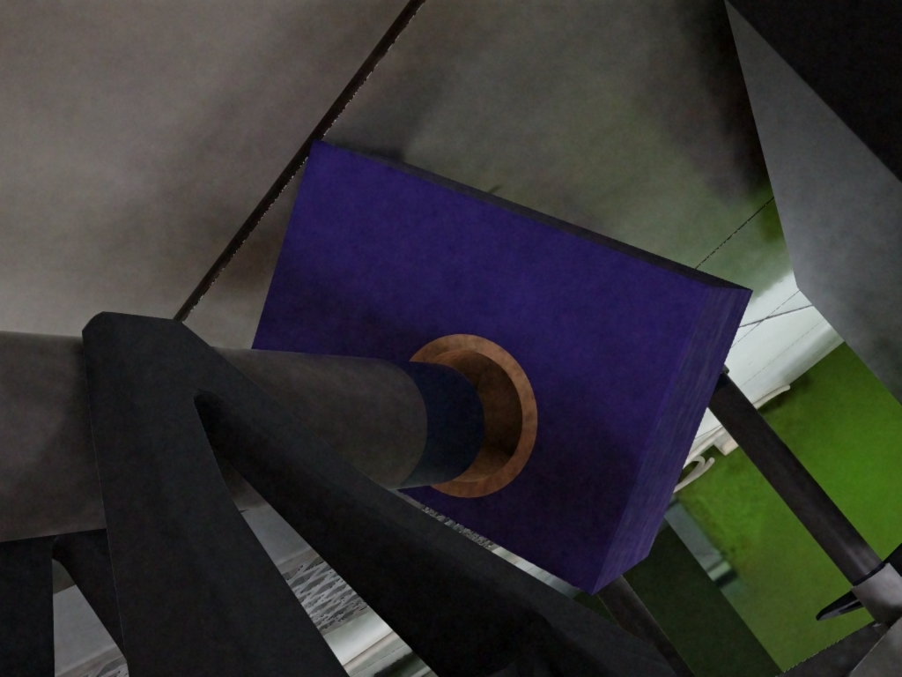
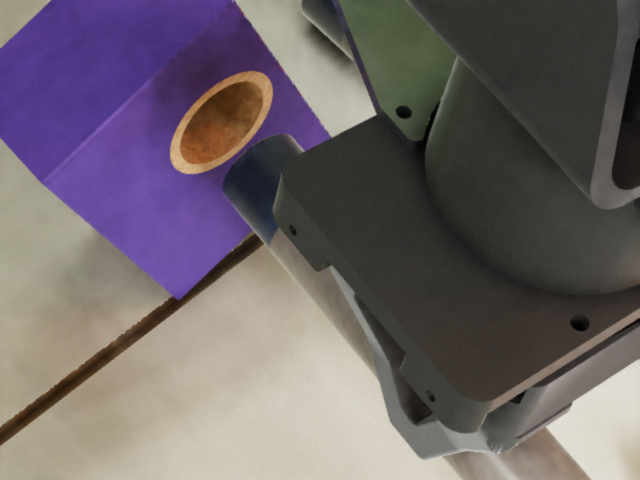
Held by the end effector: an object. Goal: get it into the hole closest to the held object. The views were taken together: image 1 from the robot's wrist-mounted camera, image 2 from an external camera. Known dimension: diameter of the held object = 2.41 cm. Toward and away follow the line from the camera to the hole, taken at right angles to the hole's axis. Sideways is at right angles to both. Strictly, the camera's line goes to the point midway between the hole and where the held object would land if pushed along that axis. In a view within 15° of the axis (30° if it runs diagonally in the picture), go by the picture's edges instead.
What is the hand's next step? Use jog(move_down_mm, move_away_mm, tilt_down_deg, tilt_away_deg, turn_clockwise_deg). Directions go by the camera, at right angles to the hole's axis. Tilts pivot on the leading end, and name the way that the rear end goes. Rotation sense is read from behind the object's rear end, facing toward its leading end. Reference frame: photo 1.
jog(-0.3, 3.0, 5, 0, 0)
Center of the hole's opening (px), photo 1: (462, 415)
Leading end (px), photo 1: (432, 423)
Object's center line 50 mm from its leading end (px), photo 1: (270, 427)
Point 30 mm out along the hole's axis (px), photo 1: (389, 430)
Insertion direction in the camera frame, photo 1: [0.47, -0.02, 0.88]
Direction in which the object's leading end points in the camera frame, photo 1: [0.49, 0.06, 0.87]
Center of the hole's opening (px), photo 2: (222, 123)
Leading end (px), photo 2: (257, 165)
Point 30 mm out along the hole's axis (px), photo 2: (291, 192)
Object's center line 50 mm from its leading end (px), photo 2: (372, 299)
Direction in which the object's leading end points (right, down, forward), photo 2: [-0.60, -0.70, 0.38]
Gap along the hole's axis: 18.6 mm
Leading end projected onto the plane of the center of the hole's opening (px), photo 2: (215, 123)
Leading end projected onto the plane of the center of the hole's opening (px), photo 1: (474, 414)
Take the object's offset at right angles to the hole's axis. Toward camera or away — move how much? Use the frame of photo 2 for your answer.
2.8 mm away from the camera.
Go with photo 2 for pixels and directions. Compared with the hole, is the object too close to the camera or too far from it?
Too close
